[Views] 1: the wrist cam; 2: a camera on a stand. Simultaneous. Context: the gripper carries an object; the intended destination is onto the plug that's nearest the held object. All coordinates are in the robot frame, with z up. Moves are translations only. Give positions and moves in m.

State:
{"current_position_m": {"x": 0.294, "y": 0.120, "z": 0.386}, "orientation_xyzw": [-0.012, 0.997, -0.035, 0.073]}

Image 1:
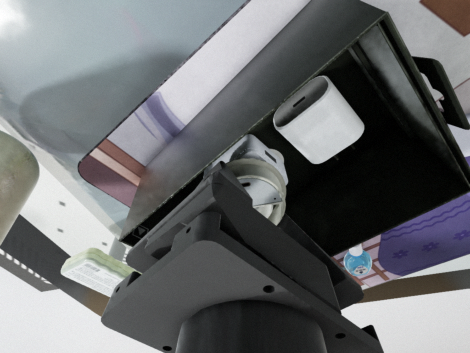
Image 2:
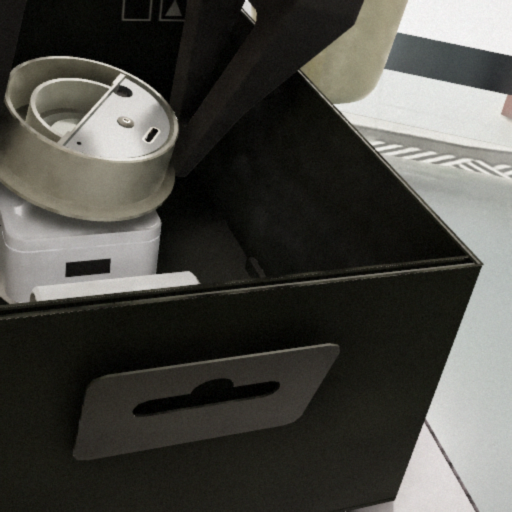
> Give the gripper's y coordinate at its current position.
0.120 m

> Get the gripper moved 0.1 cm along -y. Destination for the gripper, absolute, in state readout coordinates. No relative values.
{"x": 0.294, "y": 0.119, "z": 0.386}

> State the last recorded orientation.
[-0.012, 0.997, -0.035, 0.073]

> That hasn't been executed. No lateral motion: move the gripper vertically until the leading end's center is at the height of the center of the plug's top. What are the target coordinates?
{"x": 0.294, "y": 0.120, "z": 0.376}
